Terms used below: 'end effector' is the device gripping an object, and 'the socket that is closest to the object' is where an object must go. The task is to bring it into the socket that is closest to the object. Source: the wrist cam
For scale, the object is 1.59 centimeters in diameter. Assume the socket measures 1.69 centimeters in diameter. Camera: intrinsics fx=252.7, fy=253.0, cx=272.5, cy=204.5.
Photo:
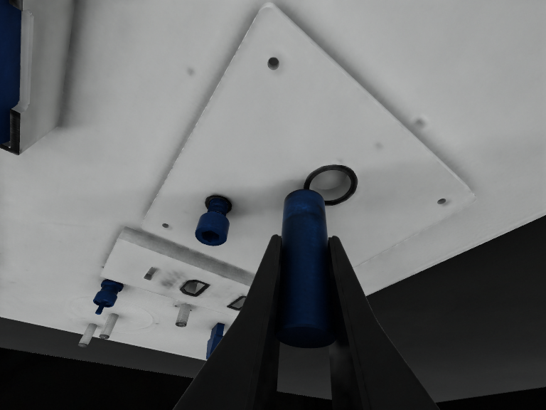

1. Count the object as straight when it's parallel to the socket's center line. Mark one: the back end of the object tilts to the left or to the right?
left
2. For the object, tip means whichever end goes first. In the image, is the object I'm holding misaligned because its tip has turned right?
Yes
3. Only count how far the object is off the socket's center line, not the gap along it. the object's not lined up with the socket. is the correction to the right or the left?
to the right
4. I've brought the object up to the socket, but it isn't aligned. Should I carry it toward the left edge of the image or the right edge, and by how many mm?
The right edge, 11.3 mm
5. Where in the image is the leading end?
(304, 203)
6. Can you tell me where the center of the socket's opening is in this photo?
(330, 186)
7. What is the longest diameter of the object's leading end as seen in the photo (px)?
41 px
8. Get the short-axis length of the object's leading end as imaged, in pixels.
29 px
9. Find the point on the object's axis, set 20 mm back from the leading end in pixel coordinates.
(304, 244)
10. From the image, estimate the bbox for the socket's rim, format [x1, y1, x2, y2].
[309, 170, 351, 201]
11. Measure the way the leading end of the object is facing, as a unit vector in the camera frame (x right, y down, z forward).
[0.08, -0.69, 0.72]
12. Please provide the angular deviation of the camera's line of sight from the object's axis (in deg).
43°
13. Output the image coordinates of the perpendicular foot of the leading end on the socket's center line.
(333, 201)
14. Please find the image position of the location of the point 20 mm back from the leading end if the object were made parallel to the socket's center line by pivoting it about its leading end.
(307, 244)
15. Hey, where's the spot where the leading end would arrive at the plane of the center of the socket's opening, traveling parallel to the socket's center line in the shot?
(302, 189)
